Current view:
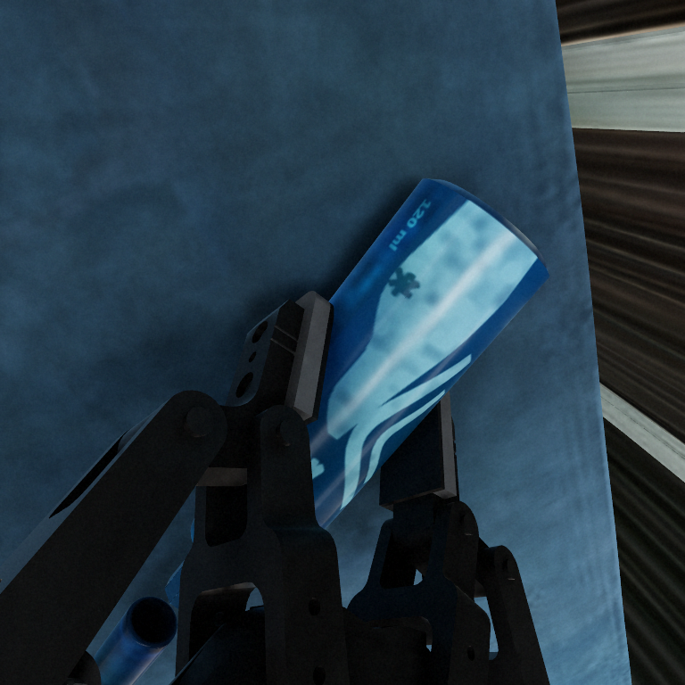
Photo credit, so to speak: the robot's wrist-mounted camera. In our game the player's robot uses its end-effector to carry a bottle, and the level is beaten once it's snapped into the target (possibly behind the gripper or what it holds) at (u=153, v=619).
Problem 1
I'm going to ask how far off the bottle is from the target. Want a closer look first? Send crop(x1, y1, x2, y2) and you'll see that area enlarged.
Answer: crop(100, 560, 210, 670)
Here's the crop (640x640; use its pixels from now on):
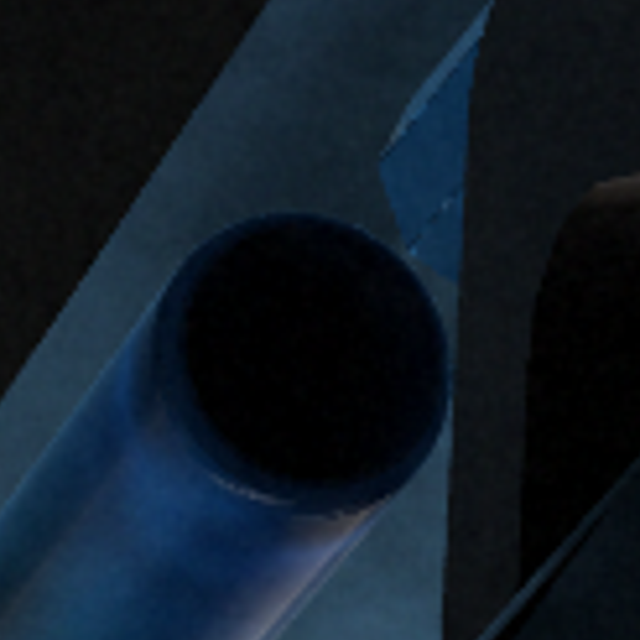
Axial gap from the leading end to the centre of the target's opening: 14.0 mm
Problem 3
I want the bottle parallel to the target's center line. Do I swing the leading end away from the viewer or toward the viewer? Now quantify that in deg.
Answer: 0°
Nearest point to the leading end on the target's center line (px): [443, 184]
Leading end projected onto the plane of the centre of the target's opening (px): [361, 352]
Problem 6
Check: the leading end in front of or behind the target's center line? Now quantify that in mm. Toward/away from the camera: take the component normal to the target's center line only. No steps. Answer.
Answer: 1.8 mm behind
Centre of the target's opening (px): [314, 348]
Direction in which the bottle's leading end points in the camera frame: [-0.61, 0.77, 0.20]
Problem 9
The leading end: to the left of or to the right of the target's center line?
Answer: Right
